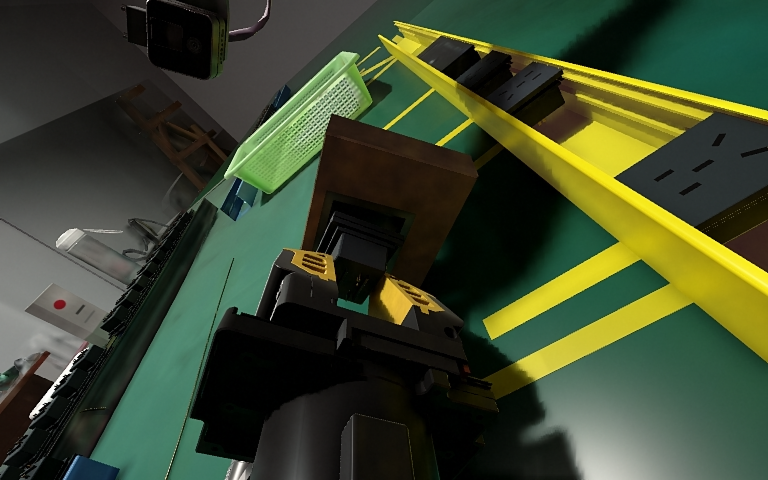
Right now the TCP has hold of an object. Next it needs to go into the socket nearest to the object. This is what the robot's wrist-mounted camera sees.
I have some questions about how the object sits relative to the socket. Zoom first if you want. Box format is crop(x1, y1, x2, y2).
crop(290, 170, 470, 350)
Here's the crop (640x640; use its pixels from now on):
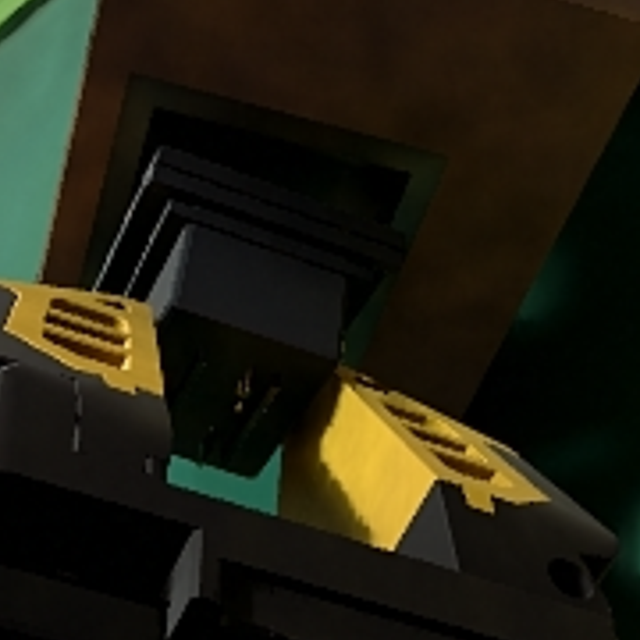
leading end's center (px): (238, 270)
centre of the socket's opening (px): (249, 245)
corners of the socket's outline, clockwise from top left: (153, 106), (412, 173), (331, 364), (100, 311)
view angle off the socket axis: 39°
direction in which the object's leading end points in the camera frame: [0.08, -0.73, 0.68]
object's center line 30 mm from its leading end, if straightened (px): (225, 393)
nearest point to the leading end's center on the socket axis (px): (246, 278)
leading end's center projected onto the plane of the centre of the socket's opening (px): (242, 237)

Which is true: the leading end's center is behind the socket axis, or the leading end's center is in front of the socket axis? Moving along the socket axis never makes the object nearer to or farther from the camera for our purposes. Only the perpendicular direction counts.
in front

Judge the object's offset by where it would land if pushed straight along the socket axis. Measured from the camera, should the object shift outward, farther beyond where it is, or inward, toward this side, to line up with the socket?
Outward

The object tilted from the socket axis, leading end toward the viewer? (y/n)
yes

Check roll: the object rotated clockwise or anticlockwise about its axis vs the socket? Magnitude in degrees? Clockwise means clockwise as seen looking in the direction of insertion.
clockwise, 7°

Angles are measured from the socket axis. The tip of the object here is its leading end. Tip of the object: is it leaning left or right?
Right.

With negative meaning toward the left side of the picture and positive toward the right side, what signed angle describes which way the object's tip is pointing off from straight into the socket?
+3°

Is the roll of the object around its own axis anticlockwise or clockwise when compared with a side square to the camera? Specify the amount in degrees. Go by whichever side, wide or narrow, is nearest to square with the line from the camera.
clockwise, 14°
